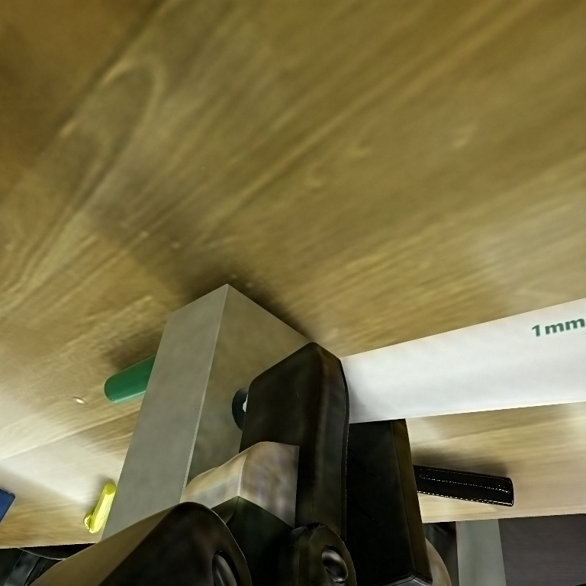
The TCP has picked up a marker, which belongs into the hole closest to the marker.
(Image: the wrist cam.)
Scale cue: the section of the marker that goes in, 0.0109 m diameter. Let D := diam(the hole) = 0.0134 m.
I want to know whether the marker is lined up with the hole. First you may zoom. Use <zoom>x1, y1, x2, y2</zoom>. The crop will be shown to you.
<zoom>210, 360, 310, 460</zoom>
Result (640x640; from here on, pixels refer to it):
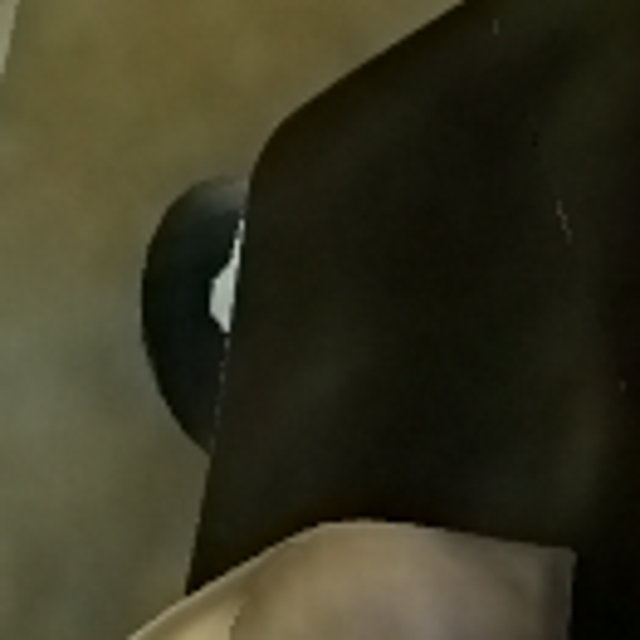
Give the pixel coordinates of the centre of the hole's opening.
(252, 322)
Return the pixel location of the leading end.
(225, 302)
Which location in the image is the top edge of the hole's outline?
(215, 174)
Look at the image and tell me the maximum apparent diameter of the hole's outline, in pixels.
306
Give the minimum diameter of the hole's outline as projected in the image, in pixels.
209
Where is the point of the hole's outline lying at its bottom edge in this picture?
(289, 473)
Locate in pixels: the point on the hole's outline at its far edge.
(349, 294)
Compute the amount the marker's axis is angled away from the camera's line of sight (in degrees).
37
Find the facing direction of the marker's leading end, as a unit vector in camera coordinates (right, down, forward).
[-0.67, 0.28, 0.69]
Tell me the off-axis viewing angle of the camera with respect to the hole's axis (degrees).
46
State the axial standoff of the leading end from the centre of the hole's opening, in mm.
2.4
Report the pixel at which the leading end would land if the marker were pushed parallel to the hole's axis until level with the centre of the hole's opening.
(187, 313)
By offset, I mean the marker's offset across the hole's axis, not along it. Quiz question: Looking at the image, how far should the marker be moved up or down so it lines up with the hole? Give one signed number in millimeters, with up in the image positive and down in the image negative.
-1.1 mm
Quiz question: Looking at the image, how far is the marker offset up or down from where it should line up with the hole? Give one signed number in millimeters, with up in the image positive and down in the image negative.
+1.1 mm
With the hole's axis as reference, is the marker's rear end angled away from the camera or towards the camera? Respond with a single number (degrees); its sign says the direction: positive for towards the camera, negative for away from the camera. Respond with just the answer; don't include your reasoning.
9
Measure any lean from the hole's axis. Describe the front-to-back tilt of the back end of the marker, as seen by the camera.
Leaning toward the camera
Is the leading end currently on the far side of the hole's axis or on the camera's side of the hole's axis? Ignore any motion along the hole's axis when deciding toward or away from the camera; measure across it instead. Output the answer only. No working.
Camera's side
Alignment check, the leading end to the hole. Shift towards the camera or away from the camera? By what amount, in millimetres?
3.8 mm away
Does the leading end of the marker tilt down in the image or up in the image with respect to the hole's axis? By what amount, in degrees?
4° up
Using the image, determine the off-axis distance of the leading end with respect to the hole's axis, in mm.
4.0
